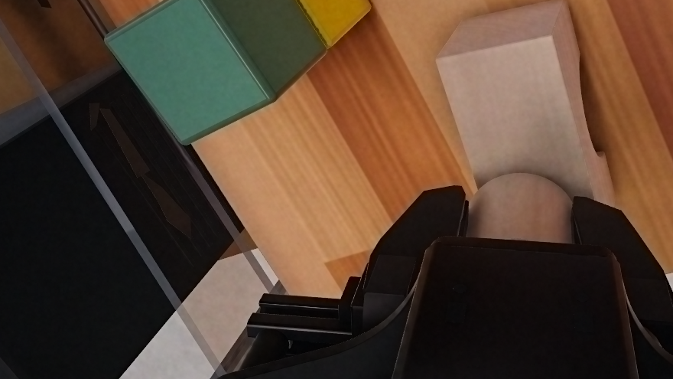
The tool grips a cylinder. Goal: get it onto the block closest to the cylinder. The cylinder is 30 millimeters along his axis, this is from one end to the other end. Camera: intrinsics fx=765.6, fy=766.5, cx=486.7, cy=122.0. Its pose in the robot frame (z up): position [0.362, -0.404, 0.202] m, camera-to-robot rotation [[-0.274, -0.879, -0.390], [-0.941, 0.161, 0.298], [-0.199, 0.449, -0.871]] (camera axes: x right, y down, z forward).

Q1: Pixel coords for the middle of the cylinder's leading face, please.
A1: [521, 222]

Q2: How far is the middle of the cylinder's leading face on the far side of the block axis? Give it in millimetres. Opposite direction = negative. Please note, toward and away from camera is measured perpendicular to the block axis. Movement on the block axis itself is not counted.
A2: 15.2

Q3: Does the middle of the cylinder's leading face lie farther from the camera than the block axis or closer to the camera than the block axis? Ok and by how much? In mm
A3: 15.2 mm farther

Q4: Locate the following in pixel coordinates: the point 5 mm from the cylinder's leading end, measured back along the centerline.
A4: [520, 232]

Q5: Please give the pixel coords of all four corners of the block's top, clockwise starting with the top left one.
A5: [433, 58], [552, 34], [610, 255], [502, 267]

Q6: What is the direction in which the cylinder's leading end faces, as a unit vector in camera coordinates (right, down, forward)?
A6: [0.07, -0.40, 0.92]

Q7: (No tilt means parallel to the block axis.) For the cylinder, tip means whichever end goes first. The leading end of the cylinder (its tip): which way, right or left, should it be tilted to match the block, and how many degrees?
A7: Right, 7°

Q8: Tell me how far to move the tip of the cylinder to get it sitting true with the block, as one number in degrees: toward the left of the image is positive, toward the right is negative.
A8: -7°

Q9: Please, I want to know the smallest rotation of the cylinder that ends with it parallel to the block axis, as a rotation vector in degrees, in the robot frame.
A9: [-8, -2, 0]

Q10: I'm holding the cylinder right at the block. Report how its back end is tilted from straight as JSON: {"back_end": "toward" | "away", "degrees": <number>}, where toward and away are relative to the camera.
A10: {"back_end": "toward", "degrees": 5}

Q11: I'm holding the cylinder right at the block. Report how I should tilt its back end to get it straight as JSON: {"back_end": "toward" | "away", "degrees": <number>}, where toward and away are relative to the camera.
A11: {"back_end": "away", "degrees": 5}

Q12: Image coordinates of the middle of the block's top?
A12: [525, 161]

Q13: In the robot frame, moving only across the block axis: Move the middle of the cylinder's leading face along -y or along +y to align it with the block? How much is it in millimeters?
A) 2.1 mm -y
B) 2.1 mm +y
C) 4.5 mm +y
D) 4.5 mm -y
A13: D

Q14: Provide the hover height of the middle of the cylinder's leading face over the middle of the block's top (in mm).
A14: 3.7

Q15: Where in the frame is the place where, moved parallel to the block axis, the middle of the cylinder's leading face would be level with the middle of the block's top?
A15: [523, 214]

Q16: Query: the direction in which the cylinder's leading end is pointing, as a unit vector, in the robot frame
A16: [-0.03, 0.15, -0.99]

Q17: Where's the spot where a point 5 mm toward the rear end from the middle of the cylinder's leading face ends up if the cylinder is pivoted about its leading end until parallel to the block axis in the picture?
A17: [517, 233]
